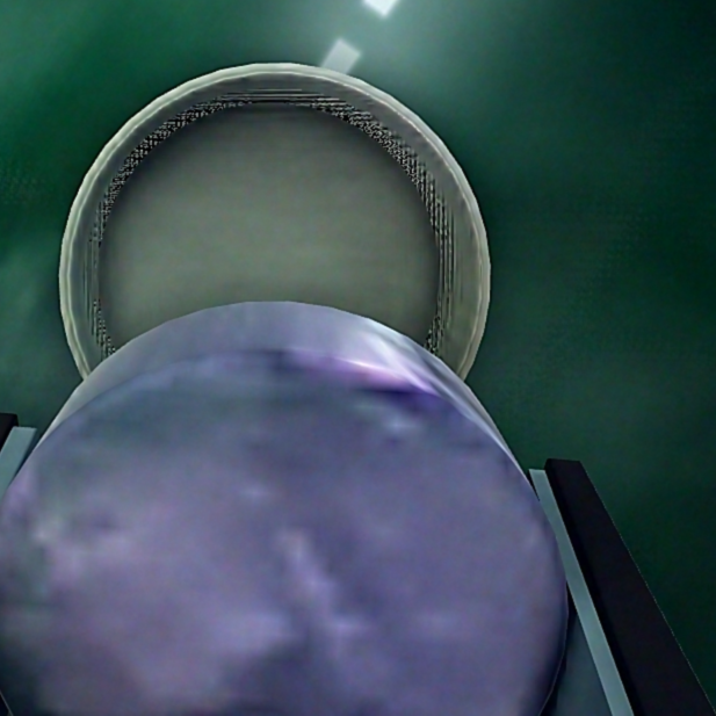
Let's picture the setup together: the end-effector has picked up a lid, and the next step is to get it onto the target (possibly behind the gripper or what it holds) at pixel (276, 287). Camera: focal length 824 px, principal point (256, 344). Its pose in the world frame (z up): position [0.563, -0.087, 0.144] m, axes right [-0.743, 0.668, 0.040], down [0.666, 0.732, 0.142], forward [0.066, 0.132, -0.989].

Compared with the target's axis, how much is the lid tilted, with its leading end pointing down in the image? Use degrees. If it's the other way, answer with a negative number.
-10
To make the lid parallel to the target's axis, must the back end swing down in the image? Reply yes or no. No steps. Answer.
no
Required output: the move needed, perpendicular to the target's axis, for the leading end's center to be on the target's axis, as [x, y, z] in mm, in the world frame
[-21.6, -22.4, 0.0]
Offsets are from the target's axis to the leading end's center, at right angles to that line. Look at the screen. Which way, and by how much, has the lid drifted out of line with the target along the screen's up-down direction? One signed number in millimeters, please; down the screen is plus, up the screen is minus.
+31.1 mm
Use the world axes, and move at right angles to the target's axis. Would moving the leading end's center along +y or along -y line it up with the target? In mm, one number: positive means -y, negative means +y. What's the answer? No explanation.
+22.4
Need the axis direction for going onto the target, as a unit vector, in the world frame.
[0.00, 0.00, -1.00]
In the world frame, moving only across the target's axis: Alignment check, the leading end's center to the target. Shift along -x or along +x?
-x
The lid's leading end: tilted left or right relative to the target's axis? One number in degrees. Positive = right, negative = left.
+4
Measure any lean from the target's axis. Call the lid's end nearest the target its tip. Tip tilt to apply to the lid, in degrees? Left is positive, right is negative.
+4°
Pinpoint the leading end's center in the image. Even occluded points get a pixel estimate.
(272, 536)
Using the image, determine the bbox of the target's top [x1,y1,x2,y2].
[59, 62, 490, 495]
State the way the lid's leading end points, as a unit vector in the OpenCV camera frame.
[0.04, -0.31, 0.95]
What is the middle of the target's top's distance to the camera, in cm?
11.1 cm
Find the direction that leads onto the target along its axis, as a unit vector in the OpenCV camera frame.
[-0.04, -0.14, 0.99]
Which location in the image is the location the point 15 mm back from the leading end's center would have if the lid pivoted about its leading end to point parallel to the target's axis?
(280, 587)
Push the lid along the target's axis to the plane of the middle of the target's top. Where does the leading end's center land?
(268, 509)
